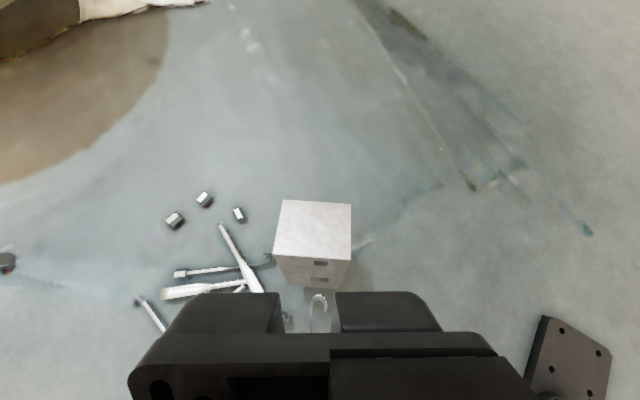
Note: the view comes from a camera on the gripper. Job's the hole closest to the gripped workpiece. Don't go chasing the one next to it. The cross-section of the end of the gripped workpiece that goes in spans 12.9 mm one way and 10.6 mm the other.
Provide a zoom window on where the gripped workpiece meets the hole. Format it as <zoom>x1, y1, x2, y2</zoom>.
<zoom>270, 250, 370, 350</zoom>
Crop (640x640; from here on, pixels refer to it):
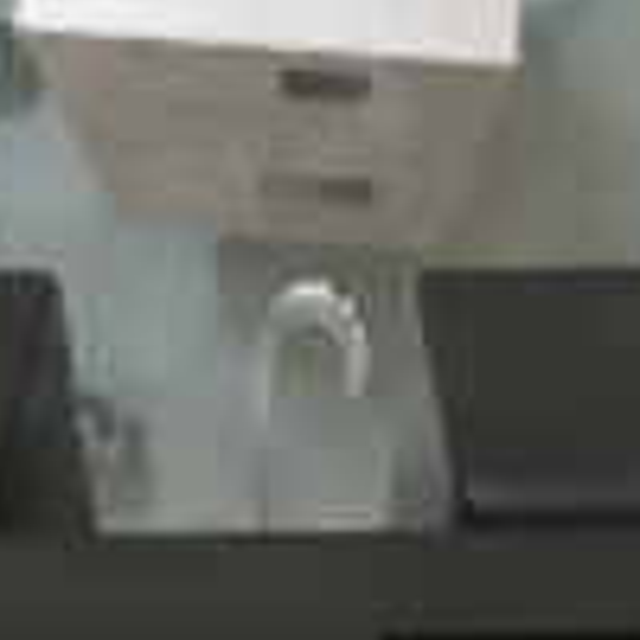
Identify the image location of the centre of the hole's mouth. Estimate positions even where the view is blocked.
[319, 189]
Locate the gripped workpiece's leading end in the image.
[311, 293]
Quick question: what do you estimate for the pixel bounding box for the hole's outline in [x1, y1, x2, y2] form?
[257, 171, 382, 205]
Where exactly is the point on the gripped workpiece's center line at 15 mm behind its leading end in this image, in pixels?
[312, 436]
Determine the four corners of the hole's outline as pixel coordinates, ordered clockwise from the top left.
[257, 171], [382, 181], [377, 205], [259, 196]
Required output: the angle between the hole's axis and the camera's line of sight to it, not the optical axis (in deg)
76.9 degrees
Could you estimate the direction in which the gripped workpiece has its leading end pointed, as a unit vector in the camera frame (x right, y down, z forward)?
[-0.01, -0.73, 0.68]
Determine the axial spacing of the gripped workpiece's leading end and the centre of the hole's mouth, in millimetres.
13 mm
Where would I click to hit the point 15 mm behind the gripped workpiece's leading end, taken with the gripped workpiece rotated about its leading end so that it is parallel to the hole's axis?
[300, 440]
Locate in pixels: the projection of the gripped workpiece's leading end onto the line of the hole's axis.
[311, 300]
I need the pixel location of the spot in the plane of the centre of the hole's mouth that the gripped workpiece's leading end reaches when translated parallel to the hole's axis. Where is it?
[319, 179]
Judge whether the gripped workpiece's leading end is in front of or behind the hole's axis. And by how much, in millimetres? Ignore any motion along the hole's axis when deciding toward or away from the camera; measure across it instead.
Hard to tell from this view: somewhere between 14 mm in front and 0 mm. I'd look again from closer, or from another side.
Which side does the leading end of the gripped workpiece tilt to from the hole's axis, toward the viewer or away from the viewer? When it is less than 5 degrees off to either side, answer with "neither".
Away
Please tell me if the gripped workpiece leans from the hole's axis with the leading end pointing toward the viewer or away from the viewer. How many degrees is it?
Away, 10.0 degrees
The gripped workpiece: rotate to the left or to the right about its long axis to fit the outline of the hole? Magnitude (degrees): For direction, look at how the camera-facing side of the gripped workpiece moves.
Left, 0.7 degrees
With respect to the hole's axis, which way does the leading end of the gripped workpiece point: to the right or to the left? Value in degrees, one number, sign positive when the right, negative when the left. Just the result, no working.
-4.7
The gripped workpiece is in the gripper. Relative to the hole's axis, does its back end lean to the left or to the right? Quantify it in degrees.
Right, 4.7 degrees
